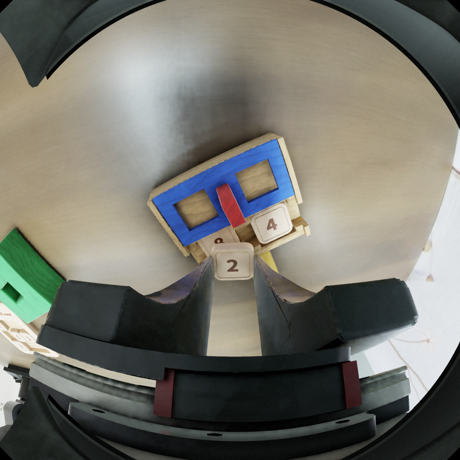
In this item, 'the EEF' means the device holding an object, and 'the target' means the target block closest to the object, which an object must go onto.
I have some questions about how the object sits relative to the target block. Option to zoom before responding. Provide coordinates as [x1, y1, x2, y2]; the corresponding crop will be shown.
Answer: [180, 200, 290, 310]
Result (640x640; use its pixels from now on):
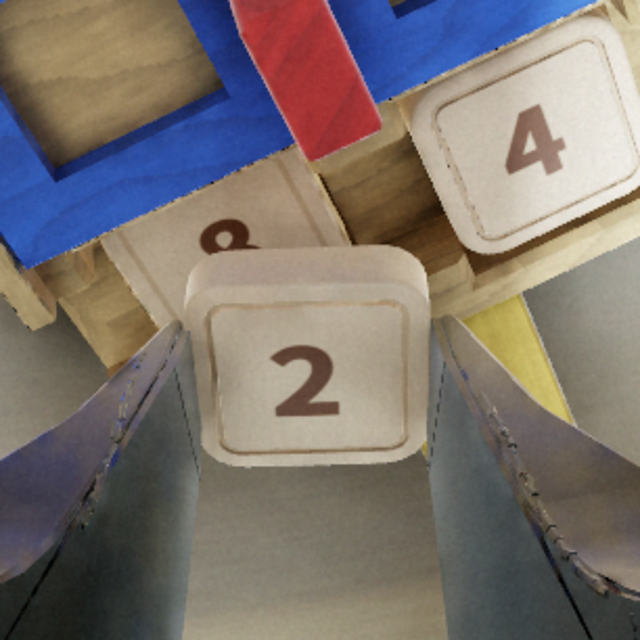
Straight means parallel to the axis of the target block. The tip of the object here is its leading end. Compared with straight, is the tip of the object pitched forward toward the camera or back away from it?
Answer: The tip is pitched back away from the camera.
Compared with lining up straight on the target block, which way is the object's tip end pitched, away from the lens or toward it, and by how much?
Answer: Away from the lens, 4°
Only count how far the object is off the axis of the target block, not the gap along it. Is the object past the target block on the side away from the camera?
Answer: Yes
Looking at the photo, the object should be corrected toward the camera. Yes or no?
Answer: Yes
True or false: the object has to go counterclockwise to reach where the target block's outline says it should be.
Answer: True.
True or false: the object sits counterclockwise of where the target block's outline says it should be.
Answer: False.
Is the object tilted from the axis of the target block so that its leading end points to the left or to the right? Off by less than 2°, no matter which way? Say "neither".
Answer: right
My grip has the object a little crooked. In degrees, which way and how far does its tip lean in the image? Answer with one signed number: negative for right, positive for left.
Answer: -10°
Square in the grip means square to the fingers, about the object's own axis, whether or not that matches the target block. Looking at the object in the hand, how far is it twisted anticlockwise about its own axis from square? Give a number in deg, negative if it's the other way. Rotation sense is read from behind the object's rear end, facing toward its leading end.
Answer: 1
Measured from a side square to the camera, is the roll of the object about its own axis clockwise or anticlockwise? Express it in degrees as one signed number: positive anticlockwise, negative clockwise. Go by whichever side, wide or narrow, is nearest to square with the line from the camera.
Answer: 3
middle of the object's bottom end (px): (310,341)
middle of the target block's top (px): (230,251)
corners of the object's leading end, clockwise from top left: (183,249), (426,240), (425,423), (206,429)
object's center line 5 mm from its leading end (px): (310,367)
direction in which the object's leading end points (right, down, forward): [0.02, -0.51, 0.86]
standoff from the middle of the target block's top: 16.1 mm
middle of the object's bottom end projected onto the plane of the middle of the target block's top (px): (288,263)
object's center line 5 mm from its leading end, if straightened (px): (318,368)
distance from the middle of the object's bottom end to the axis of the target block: 8.1 mm
